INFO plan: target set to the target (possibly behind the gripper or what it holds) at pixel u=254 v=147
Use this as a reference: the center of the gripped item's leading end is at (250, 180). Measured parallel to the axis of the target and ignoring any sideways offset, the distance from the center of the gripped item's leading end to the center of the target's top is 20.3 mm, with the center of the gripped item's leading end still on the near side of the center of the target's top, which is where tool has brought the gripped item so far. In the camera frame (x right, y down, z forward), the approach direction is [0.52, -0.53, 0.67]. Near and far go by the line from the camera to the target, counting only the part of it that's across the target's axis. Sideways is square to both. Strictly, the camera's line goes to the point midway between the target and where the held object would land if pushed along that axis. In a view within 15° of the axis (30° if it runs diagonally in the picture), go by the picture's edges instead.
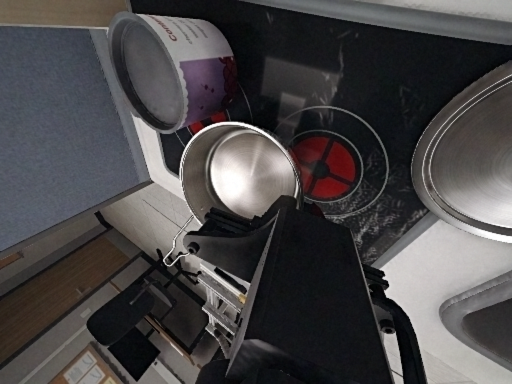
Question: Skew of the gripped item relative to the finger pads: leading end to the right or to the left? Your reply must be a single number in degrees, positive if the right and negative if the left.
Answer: 7
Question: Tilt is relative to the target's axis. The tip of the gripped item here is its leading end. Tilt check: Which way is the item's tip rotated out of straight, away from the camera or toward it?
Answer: The tip is rotated 17° away from the camera.
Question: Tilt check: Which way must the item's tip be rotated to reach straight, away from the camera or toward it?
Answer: The tip must be rotated 17° toward the camera.
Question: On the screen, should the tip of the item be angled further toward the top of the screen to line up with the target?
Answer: Yes
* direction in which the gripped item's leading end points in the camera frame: [0.36, -0.38, 0.86]
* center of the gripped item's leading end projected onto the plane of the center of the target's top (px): (262, 169)
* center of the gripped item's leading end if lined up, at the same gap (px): (241, 157)
